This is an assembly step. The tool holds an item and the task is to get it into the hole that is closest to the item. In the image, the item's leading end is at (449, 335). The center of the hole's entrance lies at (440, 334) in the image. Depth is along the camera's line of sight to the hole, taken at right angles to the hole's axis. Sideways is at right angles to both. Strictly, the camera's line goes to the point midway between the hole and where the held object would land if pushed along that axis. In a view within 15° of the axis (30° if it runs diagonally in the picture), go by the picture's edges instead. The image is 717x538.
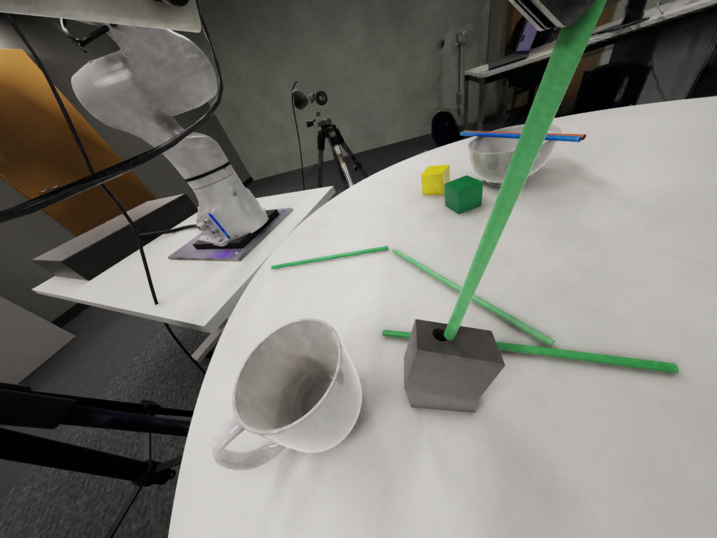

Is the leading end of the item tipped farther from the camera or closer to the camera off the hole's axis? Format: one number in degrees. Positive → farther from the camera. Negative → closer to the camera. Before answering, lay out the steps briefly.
Leading end at (449, 335)
50 mm back along its center line: (467, 290)
If it were straight, that would be at (472, 284)
The difference has a component of 6.6 px closer to the camera
At about 0.92 px/mm, that's 6.6 / 0.92 = 7.2 mm
Its rear end leans asin(7.2 / 50) = 8° that way, so its leading end points farther from the camera
Final answer: 8

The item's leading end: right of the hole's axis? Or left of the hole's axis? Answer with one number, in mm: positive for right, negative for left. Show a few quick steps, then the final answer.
Leading end at (449, 335), hole at (440, 334)
Gap along the axis ≈ 1.5 mm
Pushed straight in, it lands at (448, 336)
Its miss has a component of 8.3 px right
Scale that way ≈ 1.46 px/mm
Offset = 8.3 / 1.46 = 5.7 mm
Final answer: 5.7

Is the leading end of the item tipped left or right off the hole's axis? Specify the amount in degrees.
Right, 1°

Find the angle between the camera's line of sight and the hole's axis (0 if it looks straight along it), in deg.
43°

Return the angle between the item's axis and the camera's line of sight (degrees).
36°

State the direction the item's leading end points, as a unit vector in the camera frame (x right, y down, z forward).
[0.05, 0.74, 0.67]
